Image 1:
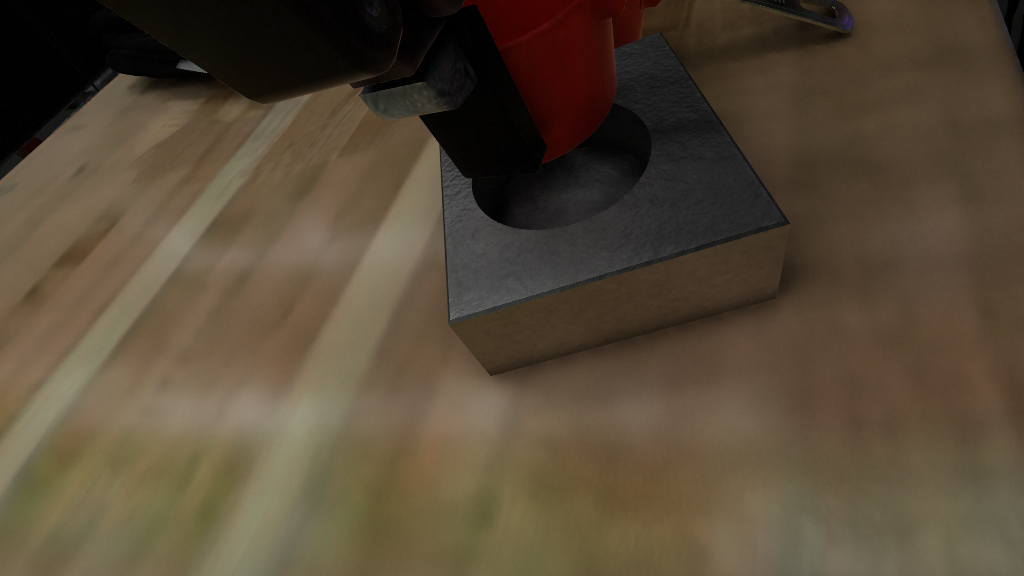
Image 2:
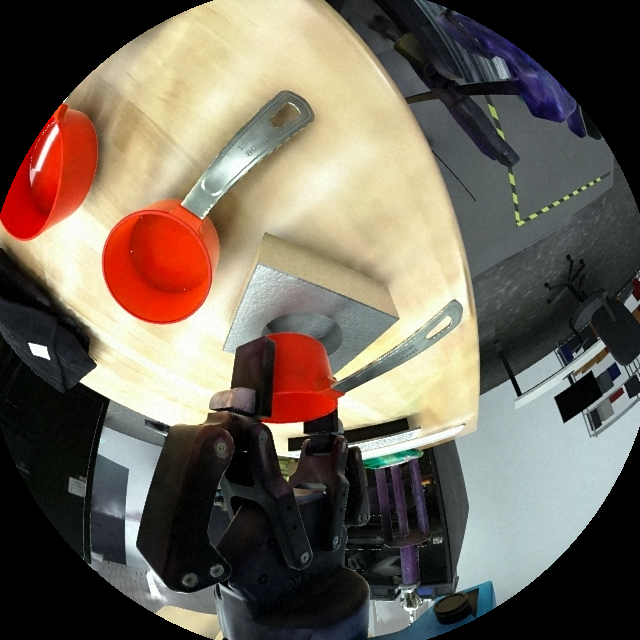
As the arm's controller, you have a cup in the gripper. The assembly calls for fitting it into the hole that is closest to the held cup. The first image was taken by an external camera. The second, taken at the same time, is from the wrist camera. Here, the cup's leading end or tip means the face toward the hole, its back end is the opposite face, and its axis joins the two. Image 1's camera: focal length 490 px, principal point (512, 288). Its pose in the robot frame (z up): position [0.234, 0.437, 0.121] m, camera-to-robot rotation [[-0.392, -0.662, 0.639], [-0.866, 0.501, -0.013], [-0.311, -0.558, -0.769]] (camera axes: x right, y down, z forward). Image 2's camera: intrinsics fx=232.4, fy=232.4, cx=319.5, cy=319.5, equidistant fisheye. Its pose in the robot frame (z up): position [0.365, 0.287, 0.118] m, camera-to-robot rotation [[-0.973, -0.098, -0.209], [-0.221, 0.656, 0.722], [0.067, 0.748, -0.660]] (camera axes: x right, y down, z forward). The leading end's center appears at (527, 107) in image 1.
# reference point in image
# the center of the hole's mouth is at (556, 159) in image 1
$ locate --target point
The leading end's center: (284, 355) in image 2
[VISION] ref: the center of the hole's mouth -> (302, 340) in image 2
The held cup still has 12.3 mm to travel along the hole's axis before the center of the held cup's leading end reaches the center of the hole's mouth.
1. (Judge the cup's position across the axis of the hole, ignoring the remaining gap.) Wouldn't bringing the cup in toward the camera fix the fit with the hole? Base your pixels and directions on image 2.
No
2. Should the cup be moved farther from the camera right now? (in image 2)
Yes
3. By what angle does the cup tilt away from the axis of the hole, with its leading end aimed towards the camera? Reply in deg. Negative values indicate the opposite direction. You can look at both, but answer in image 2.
0.9
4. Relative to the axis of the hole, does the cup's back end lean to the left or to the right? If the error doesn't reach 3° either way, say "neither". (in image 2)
right
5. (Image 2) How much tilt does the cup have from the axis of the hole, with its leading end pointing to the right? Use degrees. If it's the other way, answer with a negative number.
-4.7
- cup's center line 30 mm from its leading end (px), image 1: (494, 5)
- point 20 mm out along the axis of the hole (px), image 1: (538, 100)
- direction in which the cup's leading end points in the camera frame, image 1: [0.28, 0.50, 0.82]
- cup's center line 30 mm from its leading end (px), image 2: (288, 402)
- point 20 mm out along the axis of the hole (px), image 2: (302, 367)
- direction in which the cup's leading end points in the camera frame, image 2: [-0.15, -0.76, 0.64]
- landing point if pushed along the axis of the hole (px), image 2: (284, 339)
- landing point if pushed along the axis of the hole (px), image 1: (538, 142)
